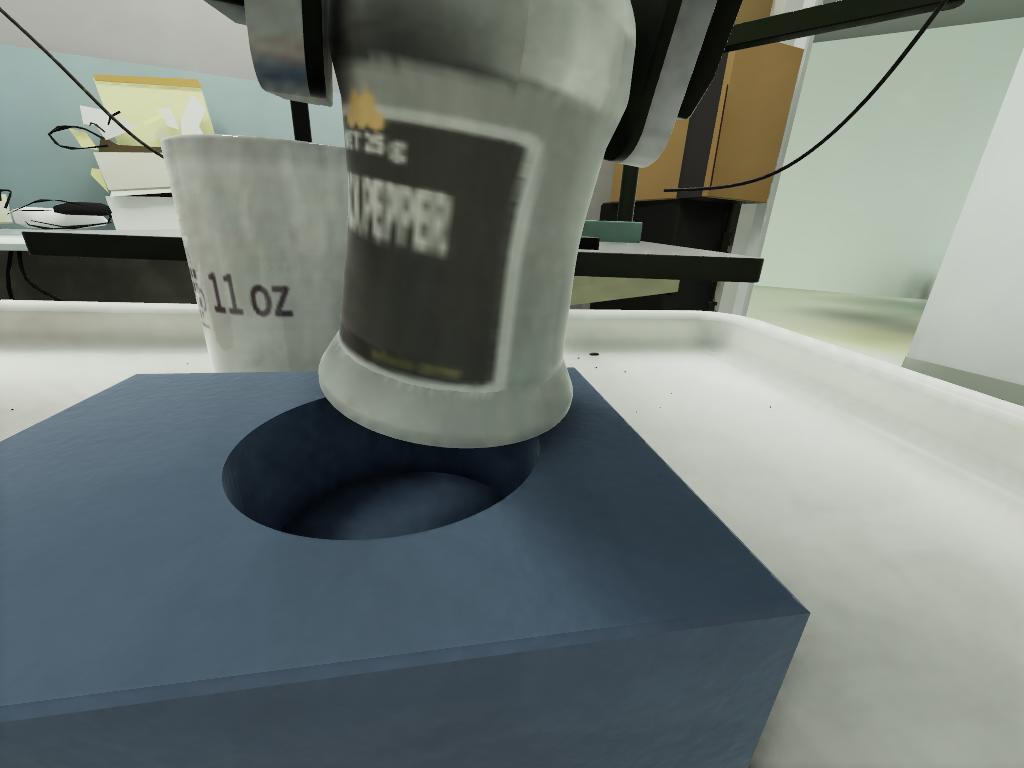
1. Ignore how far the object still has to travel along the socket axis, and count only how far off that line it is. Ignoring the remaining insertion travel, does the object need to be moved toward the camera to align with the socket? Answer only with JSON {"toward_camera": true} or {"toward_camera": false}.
{"toward_camera": true}
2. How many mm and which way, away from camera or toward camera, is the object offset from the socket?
7 mm away from the camera.
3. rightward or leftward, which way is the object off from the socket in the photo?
rightward
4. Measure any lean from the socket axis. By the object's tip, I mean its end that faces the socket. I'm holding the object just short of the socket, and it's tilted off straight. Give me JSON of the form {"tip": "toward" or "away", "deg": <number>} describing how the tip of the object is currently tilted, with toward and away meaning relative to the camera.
{"tip": "away", "deg": 7}
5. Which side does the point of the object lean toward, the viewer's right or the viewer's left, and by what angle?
The viewer's left, 5°
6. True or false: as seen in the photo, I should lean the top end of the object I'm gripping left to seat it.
True
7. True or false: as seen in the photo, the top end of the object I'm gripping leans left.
False
